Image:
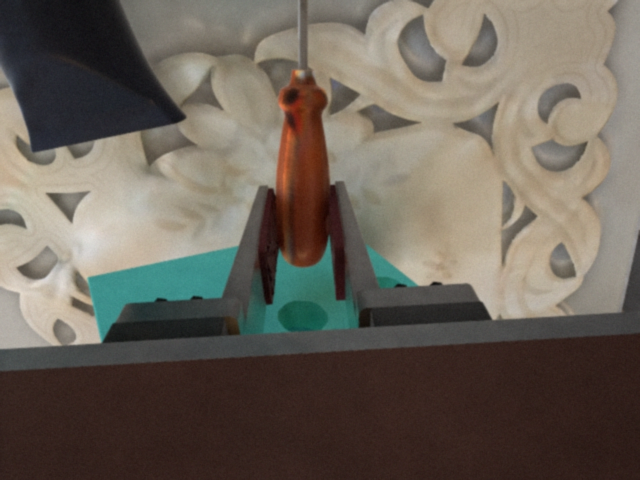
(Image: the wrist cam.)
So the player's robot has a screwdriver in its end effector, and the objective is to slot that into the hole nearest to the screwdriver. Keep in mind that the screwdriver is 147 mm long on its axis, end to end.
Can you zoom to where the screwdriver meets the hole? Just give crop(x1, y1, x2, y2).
crop(140, 40, 480, 380)
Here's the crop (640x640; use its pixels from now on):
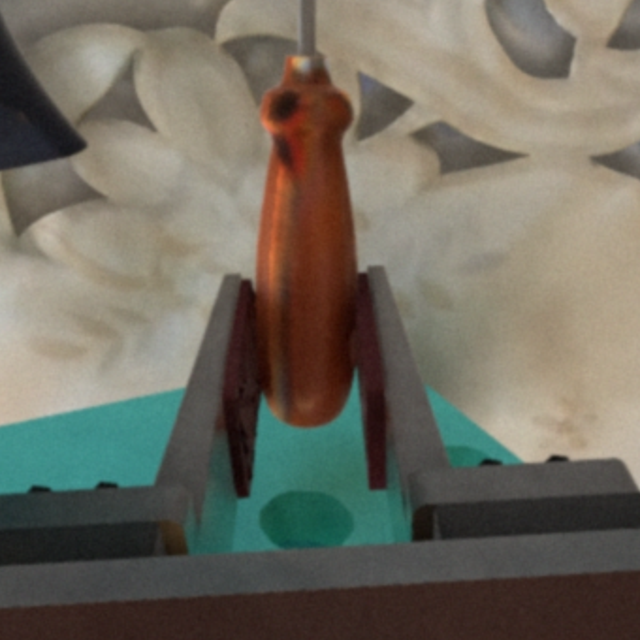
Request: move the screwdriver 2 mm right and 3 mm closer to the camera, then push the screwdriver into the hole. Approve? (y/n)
No. That move goes the wrong way. Tilt the screwdriver's back end 5° right and 6° closer to the camera, pivoting on its leading end. Move the screwdriver 2 mm right and 3 mm farther from the camera. Then slide it straight in.
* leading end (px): x=306, y=420
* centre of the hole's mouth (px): x=306, y=520
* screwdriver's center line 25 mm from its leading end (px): x=306, y=305
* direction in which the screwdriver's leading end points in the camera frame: [-0.02, 0.92, 0.40]
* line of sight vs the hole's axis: 49°
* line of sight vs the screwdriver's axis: 63°
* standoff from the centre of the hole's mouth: 29 mm
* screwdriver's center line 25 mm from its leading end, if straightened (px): x=316, y=311
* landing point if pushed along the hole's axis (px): x=296, y=526
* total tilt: 8°
